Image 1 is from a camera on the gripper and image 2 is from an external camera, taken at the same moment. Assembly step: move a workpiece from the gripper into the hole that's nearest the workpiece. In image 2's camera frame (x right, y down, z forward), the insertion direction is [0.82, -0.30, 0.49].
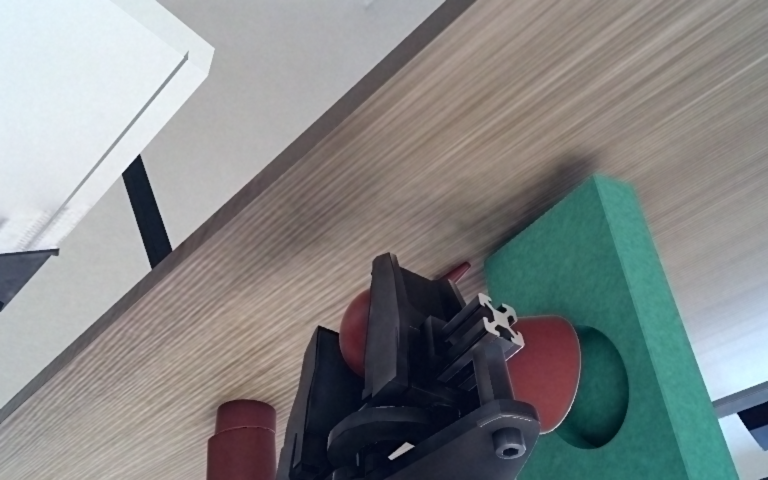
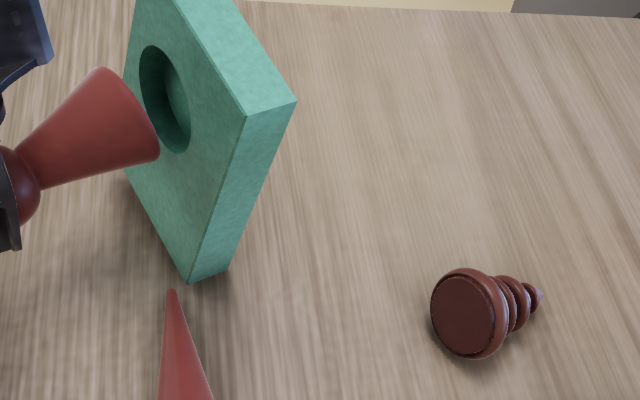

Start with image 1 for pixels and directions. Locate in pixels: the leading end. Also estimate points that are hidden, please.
[550, 374]
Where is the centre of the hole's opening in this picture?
[578, 384]
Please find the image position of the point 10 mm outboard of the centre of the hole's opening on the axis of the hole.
[555, 382]
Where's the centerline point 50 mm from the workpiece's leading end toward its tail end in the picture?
[406, 334]
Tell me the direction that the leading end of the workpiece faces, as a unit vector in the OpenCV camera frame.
[0.95, 0.28, 0.09]
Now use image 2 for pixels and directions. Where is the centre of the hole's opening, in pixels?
[164, 100]
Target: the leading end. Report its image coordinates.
[131, 111]
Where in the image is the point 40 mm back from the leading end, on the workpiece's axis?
[33, 171]
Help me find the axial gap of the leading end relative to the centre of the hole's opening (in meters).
0.012 m
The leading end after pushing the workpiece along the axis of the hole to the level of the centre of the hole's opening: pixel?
[162, 102]
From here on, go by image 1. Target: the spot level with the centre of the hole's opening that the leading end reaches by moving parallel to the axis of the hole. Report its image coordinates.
[579, 377]
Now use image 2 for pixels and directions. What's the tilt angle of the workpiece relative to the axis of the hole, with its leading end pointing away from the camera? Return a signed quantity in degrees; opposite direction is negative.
-5
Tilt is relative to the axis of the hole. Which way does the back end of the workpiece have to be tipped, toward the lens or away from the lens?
Toward the lens
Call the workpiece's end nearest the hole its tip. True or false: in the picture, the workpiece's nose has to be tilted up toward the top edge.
False
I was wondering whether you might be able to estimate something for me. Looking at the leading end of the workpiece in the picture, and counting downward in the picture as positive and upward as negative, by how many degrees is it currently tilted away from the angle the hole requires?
-15°
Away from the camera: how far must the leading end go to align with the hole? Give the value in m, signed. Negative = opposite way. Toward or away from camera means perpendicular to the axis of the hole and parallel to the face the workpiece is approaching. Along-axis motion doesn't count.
-0.002
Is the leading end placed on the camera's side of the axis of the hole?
No
